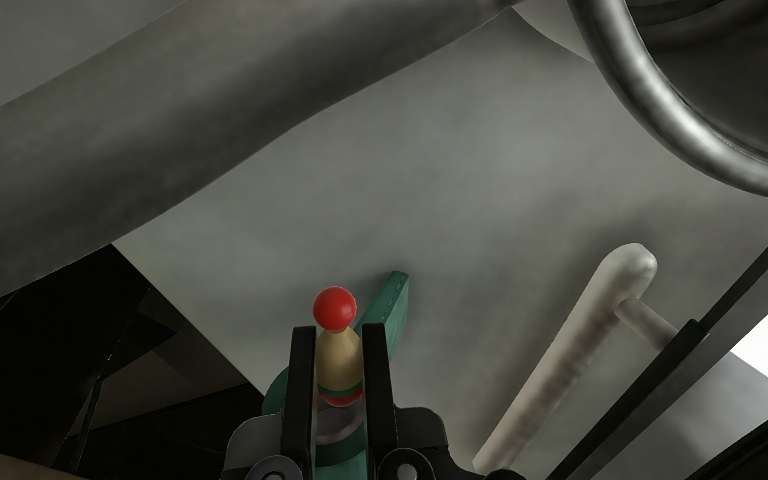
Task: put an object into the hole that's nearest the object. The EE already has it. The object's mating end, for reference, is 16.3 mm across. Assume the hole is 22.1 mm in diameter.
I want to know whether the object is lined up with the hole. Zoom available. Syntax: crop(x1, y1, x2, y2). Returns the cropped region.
crop(230, 250, 460, 480)
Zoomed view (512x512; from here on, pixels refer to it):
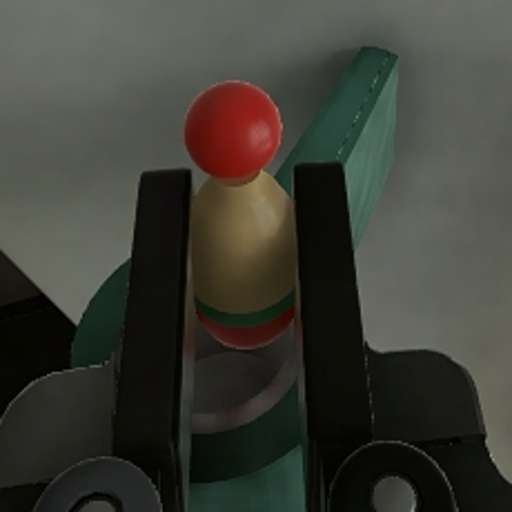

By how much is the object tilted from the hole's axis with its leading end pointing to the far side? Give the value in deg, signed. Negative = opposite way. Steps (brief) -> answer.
If it were straight, the object would be seen about 33° from end-on
It's seen about 35° from end-on
Its rear end leans 35 - 33 = 2° to the far side, so its leading end points to the near side
Answer: -2

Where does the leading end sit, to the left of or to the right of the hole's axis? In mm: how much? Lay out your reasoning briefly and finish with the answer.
Leading end at x=249, y=311, hole at x=213, y=337
Gap along the axis ≈ 4.8 mm
Pushed straight in, it lands at x=251, y=330
Its miss has a component of 38.8 px right
Scale that way ≈ 7.05 px/mm
Offset = 38.8 / 7.05 = 5.5 mm
Answer: 5.5 mm right

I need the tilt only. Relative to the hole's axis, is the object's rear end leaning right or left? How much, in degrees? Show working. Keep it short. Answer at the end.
Leading end at x=249, y=311
30 mm back along its center line: x=235, y=160
If it were straight, that would be at x=235, y=167
The difference has a component of 1.3 px right
At about 8.32 px/mm, that's 1.3 / 8.32 = 0.2 mm
Its rear end leans asin(0.2 / 30) = 0° that way
Answer: 0°

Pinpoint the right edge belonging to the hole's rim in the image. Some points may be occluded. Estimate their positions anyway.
x=289, y=322

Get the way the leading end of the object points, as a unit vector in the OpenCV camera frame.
[0.00, 0.83, 0.56]

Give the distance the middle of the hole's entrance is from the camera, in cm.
13.5 cm
